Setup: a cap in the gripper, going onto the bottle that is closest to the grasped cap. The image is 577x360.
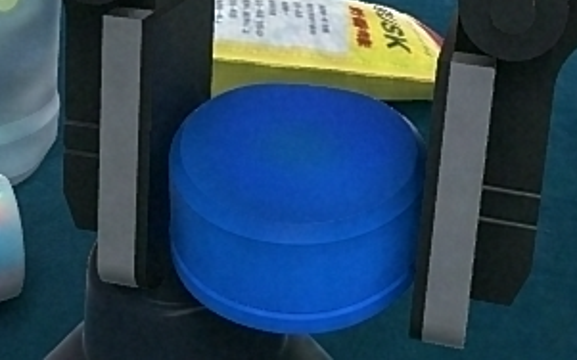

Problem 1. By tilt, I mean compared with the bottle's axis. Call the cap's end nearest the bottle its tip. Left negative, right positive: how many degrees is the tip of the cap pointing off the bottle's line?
2.8°

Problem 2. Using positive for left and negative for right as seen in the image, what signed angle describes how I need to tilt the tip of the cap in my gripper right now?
2.8°

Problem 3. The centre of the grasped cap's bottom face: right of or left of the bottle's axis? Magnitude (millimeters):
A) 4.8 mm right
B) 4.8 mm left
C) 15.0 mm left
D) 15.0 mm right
D

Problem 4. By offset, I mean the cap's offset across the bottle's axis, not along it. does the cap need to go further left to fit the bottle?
yes

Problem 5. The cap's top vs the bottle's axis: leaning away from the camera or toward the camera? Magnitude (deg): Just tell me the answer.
toward, 7.7 degrees

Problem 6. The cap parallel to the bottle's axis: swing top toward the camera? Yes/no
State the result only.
no

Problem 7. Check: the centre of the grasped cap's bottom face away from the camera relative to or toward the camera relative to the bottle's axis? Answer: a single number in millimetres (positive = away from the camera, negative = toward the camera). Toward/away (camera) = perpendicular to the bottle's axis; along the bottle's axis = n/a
-5.9

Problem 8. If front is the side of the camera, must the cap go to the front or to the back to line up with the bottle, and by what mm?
To the back, 5.9 mm.

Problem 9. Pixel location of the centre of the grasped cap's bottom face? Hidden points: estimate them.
(299, 233)

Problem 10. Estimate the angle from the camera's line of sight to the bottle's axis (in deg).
55.3 degrees

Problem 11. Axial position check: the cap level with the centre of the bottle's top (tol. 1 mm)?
no

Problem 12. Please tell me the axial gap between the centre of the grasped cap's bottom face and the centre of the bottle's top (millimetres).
6.2 mm

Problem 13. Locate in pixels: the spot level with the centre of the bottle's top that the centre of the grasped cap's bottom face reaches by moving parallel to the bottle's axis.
(296, 273)

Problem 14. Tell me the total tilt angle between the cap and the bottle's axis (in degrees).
8.2 degrees
